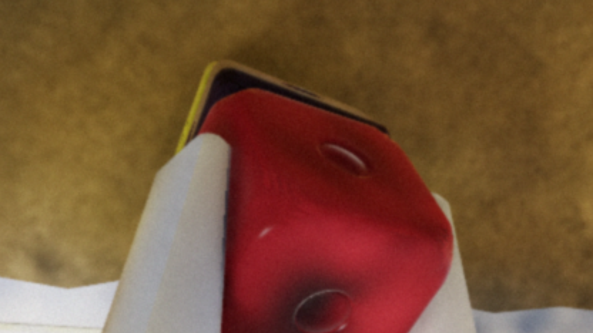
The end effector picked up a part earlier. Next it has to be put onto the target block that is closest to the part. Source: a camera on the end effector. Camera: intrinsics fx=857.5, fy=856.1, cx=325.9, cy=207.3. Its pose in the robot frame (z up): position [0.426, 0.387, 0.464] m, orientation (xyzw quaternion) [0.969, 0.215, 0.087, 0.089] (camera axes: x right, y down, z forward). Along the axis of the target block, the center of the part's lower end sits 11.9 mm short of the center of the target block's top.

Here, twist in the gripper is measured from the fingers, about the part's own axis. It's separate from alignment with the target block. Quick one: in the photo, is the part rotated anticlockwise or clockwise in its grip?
It's rotated clockwise in its grip.
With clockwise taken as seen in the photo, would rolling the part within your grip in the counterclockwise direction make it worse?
No
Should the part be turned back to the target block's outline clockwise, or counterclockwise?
counterclockwise
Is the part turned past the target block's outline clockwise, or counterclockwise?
clockwise
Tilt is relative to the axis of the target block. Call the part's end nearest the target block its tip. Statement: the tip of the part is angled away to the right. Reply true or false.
false
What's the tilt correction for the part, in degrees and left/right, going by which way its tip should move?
9° right
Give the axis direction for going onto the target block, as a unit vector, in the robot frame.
[0.00, 0.00, -1.00]
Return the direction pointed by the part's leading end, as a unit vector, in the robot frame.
[-0.33, 0.31, -0.89]
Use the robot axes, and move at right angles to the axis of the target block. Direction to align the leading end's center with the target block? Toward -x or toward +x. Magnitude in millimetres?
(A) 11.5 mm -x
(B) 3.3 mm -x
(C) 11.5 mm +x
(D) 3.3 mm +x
D
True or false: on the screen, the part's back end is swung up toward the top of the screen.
False
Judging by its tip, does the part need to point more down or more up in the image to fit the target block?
down
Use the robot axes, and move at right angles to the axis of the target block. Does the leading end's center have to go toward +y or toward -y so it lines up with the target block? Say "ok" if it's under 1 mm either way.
-y
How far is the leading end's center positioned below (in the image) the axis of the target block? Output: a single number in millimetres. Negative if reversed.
-3.6
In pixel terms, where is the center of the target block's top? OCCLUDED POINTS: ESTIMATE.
(277,188)
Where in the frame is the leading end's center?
(270,181)
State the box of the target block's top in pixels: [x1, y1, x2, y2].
[159, 69, 394, 299]
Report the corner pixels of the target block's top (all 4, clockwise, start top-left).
(222,69), (394,134), (328,299), (159,243)
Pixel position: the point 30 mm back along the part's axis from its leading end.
(319,301)
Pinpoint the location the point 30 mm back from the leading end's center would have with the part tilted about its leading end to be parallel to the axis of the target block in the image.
(285,221)
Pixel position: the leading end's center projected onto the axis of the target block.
(282,201)
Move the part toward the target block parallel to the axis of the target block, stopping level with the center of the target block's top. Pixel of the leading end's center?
(266,169)
